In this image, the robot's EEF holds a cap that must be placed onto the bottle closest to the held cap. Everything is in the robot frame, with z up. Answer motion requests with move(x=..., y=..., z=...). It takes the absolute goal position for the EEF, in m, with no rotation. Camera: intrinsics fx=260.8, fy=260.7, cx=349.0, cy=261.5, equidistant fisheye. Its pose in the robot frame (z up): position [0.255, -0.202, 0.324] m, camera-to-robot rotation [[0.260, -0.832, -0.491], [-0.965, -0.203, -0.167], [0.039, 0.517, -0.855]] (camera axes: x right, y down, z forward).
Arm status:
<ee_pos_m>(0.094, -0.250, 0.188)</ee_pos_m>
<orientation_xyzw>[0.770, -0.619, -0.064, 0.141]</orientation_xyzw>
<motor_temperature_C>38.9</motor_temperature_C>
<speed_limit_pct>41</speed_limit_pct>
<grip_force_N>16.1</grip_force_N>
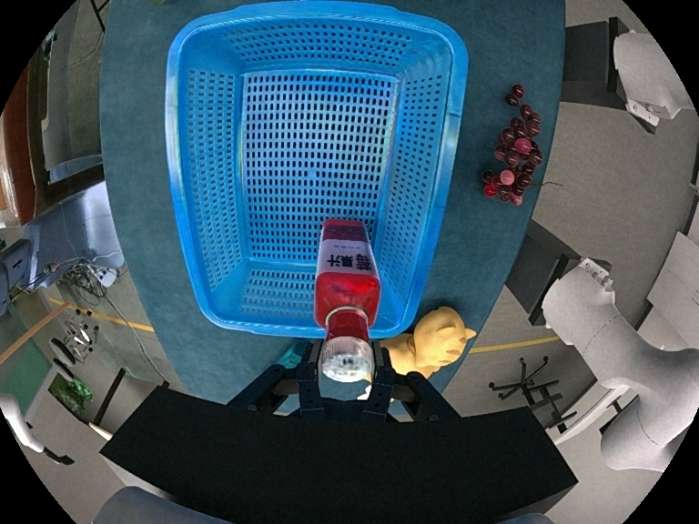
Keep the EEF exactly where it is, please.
move(x=0.094, y=-0.250, z=0.188)
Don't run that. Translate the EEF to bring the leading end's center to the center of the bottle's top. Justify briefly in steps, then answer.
Now at (0.094, -0.250, 0.188)
Move by (0.012, 0.003, -0.003)
x: 0.094 + 0.012 = 0.106
y: -0.250 + 0.003 = -0.247
z: 0.188 - 0.003 = 0.185
Answer: move(x=0.106, y=-0.247, z=0.185)
